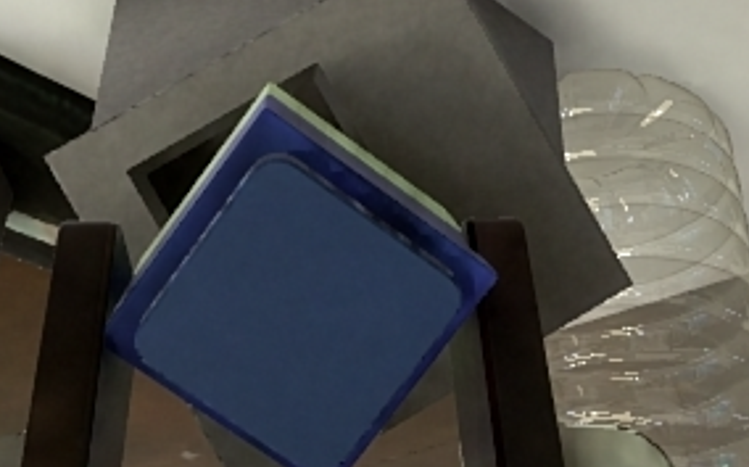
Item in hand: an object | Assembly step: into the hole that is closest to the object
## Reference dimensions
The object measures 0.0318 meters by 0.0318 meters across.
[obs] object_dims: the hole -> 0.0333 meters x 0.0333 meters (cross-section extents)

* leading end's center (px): (294, 233)
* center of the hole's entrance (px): (277, 211)
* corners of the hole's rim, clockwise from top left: (125, 170), (317, 61), (426, 251), (236, 362)
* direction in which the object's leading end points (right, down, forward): [-0.05, -0.17, 0.98]
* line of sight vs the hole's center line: 1°
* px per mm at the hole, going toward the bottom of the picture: 6.6
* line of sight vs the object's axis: 12°

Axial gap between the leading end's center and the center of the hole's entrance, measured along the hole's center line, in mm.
Hard to tell from nearly end-on: roughly 0 to 13 mm. A look from the side would help.
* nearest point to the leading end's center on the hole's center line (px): (276, 211)
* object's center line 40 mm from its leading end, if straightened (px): (298, 244)
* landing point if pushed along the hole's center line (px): (294, 232)

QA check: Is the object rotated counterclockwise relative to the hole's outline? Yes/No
Yes

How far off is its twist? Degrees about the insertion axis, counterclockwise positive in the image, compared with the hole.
+24

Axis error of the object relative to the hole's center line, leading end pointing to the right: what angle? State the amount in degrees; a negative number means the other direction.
0

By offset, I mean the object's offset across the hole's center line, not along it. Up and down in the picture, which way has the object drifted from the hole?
Down

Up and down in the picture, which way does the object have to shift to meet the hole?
Up

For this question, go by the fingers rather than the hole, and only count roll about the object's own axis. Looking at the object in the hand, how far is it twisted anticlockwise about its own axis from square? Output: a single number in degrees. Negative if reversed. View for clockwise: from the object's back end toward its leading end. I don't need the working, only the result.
-36

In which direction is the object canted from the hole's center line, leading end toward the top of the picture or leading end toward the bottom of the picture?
up

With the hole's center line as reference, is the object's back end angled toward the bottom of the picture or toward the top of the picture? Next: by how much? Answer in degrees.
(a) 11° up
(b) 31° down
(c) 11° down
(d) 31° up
c
